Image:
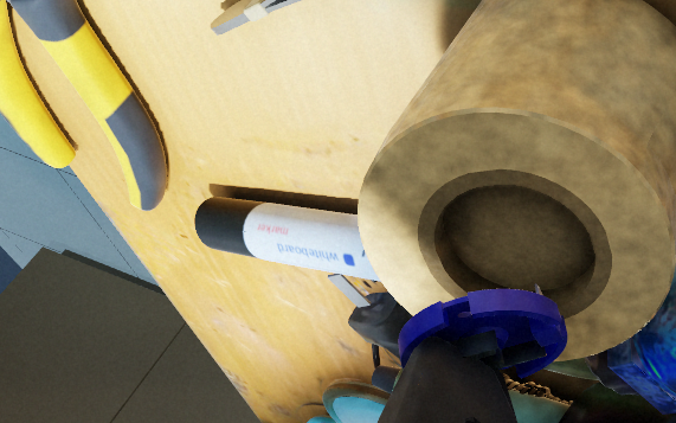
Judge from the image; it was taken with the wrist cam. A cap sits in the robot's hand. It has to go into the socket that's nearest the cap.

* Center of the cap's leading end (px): [477, 306]
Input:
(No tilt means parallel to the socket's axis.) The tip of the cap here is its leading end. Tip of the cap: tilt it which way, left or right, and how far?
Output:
24° to the right
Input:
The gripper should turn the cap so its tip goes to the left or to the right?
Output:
So the tip goes to the right.
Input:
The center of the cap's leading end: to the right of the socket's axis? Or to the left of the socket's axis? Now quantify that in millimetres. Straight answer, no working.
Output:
Left, 3.2 mm
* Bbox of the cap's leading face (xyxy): [412, 282, 542, 329]
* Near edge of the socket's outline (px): [535, 190]
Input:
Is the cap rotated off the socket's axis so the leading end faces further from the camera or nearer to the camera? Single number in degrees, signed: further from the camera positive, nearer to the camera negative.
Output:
-12
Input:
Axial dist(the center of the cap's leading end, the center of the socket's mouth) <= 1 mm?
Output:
No
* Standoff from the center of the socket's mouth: 17.5 mm
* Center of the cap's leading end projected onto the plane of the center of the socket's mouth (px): [499, 240]
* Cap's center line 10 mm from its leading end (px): [487, 359]
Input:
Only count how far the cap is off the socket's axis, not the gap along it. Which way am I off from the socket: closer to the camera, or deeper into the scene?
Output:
Closer to the camera.
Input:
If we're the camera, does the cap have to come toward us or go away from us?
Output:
away from us
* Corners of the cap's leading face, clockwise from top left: [412, 320], [536, 282], [542, 292], [420, 329]
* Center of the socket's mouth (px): [514, 252]
